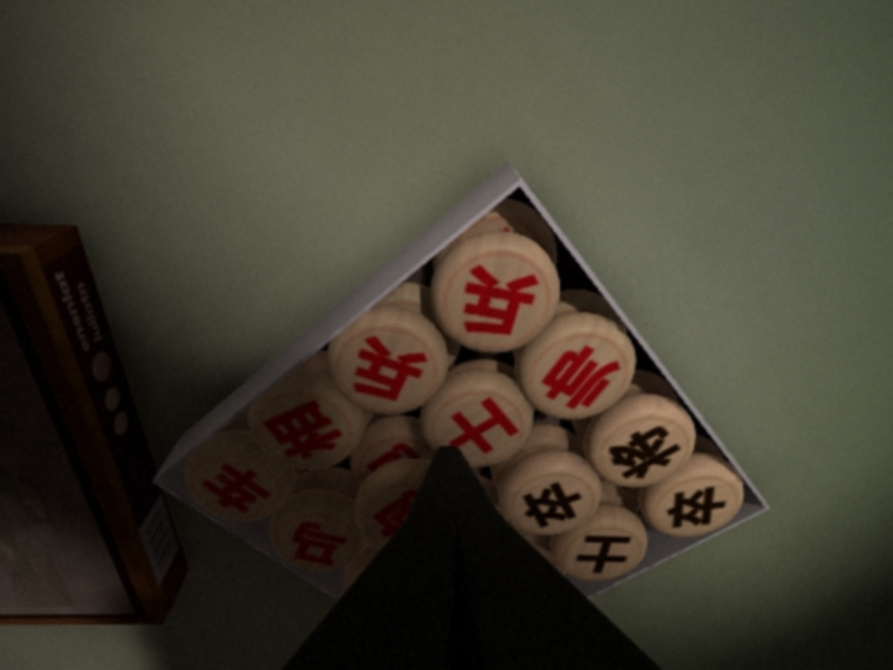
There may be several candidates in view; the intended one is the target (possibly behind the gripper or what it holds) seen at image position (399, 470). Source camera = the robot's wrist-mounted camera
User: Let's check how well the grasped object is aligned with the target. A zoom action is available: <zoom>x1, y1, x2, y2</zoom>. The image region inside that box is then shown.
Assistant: <zoom>290, 350, 490, 550</zoom>
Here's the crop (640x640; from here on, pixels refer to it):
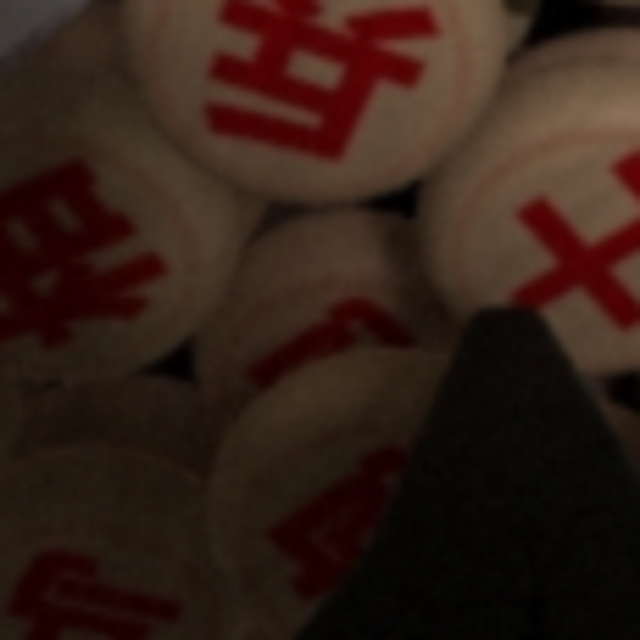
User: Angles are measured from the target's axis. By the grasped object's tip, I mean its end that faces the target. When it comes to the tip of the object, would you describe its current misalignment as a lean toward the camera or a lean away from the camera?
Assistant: Away
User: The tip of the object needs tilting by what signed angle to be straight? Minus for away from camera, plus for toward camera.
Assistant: +7°
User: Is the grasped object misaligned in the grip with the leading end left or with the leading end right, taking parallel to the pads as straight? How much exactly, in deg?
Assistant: Unclear from this view: somewhere between 12 degrees left and 26 degrees right. I'd look again from closer, or from another side.
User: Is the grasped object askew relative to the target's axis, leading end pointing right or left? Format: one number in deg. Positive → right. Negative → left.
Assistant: 1
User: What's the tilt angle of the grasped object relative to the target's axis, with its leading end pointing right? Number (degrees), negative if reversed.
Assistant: 1
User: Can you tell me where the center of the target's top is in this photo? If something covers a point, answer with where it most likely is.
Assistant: [350, 384]
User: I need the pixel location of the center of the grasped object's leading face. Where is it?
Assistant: [389, 473]
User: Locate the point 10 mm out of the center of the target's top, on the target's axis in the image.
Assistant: [343, 477]
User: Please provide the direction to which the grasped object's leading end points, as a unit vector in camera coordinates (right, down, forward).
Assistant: [-0.01, -0.38, 0.93]
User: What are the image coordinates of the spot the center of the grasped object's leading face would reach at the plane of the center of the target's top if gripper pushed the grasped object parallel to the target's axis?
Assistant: [393, 388]
